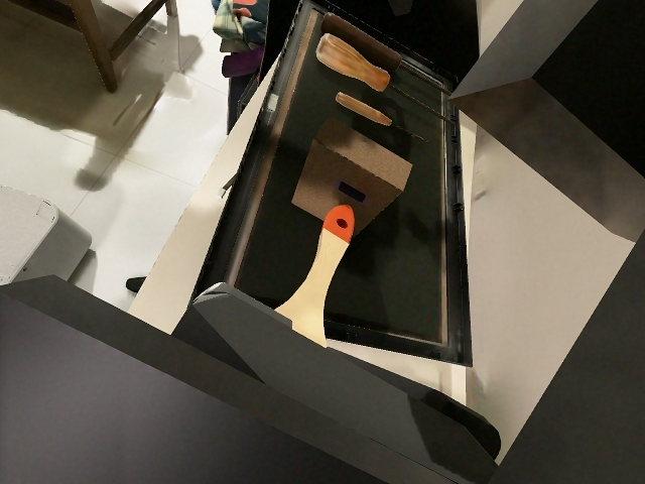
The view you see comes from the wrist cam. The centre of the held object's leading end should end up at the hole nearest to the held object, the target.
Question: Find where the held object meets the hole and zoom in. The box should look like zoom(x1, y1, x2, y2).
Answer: zoom(280, 160, 420, 300)
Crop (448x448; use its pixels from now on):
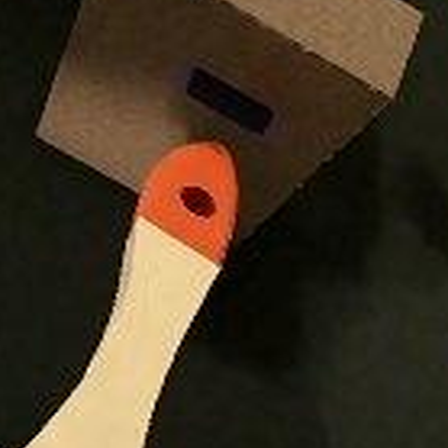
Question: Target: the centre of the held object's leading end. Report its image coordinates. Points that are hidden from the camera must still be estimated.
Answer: [216, 152]
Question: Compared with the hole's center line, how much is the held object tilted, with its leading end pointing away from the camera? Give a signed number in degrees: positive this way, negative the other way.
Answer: 13
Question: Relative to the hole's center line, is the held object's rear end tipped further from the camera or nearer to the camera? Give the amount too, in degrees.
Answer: Nearer, 13°
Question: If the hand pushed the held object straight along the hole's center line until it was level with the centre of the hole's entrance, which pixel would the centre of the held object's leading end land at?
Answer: [238, 105]
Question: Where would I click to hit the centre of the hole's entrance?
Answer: [228, 102]
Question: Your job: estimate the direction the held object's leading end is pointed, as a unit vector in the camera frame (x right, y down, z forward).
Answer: [0.36, -0.69, 0.63]
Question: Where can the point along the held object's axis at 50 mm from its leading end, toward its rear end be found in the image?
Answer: [144, 300]
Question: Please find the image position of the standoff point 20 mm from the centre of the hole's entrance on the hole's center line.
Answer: [200, 161]
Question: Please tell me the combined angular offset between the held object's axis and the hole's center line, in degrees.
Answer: 13°
